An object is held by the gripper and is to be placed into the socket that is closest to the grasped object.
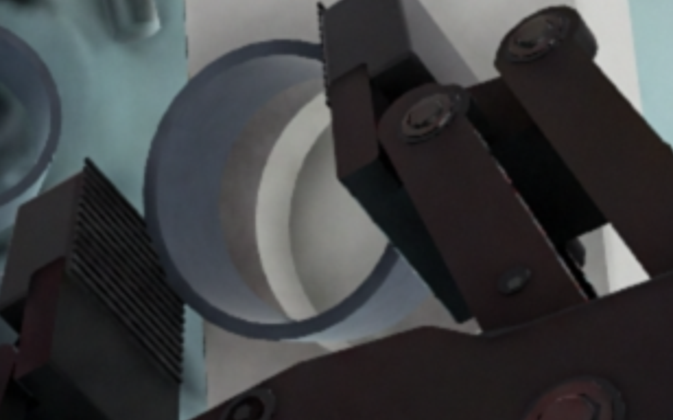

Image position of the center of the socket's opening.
(386, 215)
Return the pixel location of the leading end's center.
(330, 199)
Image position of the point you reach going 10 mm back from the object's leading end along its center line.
(291, 191)
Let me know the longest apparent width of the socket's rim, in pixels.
295 px
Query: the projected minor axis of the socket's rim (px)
271 px
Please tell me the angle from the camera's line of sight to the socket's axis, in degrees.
23°
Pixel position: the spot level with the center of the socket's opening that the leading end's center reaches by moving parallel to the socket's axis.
(361, 206)
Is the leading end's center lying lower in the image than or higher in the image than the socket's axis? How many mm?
higher, 0.3 mm
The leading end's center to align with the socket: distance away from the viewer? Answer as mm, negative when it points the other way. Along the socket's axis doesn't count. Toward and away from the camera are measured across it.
-3.1
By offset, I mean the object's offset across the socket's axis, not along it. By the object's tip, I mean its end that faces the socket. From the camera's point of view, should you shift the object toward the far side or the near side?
The near side
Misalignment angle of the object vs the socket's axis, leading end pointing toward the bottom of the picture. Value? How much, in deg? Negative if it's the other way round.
0
